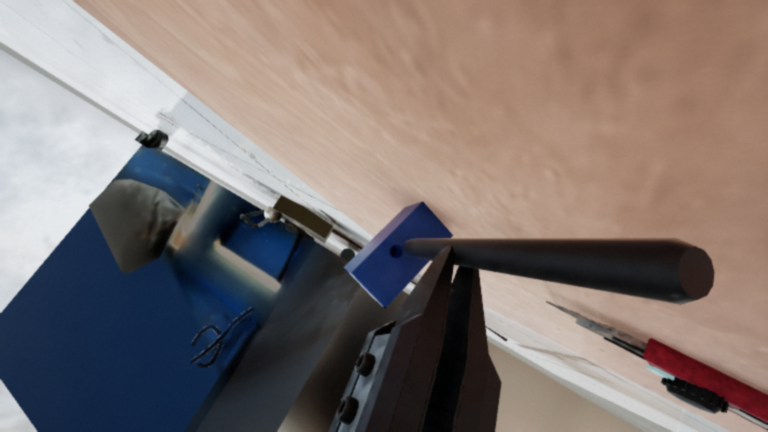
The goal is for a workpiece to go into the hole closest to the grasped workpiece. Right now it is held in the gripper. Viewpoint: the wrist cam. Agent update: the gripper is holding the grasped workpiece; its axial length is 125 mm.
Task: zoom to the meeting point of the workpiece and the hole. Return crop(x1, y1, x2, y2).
crop(340, 190, 440, 290)
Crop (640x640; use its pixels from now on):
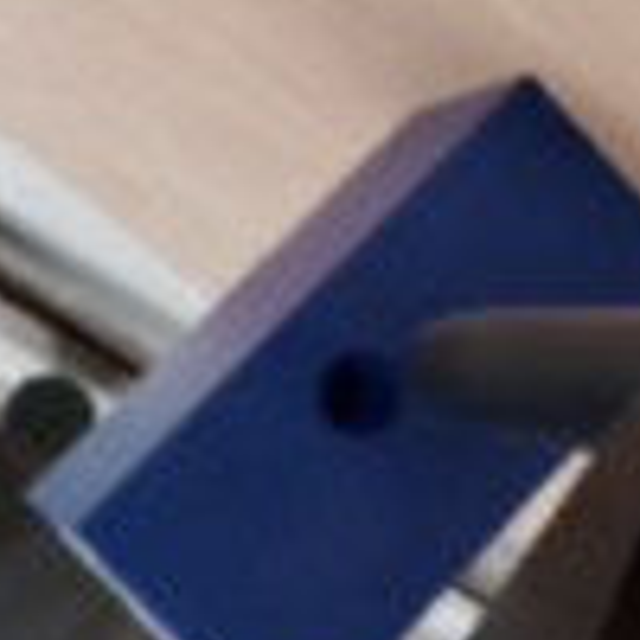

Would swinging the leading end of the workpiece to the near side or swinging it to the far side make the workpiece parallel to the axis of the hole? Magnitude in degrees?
0 degrees
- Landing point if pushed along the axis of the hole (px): (376, 363)
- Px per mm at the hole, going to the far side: 11.0
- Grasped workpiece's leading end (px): (391, 364)
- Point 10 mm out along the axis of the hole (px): (395, 399)
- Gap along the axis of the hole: 4.4 mm
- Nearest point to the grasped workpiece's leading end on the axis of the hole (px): (374, 396)
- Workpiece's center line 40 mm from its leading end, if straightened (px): (583, 379)

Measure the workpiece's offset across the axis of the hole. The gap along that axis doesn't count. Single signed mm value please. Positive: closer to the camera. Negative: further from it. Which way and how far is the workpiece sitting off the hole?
-1.2

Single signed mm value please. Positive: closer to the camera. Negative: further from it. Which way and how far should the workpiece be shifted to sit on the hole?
1.2
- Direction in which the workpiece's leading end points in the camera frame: [-0.26, 0.07, 0.96]
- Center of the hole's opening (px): (359, 394)
